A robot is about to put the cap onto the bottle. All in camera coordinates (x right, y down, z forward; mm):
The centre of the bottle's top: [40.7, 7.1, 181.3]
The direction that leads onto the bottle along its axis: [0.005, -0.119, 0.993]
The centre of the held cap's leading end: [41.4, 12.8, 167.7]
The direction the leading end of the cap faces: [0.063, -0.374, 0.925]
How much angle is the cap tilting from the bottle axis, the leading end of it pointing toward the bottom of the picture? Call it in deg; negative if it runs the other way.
-15
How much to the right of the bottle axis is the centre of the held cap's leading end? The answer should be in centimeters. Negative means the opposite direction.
0.1
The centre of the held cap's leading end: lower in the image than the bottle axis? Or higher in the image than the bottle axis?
lower
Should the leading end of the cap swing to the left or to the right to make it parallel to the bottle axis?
left
